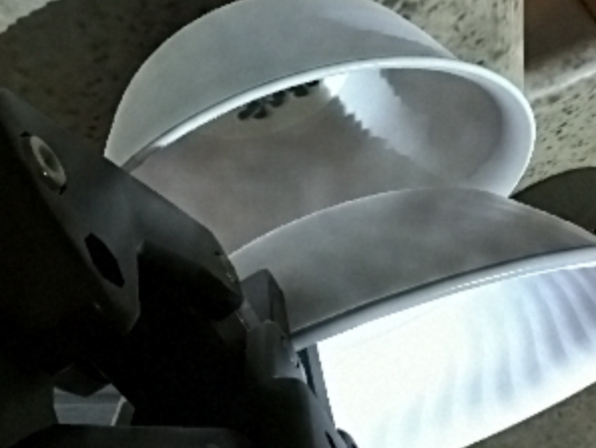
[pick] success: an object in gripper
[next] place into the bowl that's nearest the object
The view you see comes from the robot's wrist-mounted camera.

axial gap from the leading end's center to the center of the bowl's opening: 1.74 cm
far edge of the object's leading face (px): (358, 333)
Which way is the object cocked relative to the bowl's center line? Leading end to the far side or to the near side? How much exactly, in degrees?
1 degree to the near side
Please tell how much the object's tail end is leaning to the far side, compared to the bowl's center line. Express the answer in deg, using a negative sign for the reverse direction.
1
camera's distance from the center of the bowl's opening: 24.2 cm
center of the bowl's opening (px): (315, 224)
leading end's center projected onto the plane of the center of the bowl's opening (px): (323, 234)
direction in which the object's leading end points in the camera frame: [-0.31, -0.79, 0.53]
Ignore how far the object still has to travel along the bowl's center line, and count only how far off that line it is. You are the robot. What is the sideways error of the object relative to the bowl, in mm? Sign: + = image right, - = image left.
+1.1 mm
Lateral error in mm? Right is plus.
1.1 mm
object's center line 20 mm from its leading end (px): (362, 342)
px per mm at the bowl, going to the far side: 1.4
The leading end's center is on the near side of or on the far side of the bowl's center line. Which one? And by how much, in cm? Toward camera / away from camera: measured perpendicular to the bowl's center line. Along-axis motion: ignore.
0.86 cm to the far side
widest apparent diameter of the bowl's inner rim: 469 px
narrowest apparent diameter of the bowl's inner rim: 217 px
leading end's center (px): (340, 282)
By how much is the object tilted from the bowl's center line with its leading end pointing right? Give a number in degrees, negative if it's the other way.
0
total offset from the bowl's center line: 0.87 cm
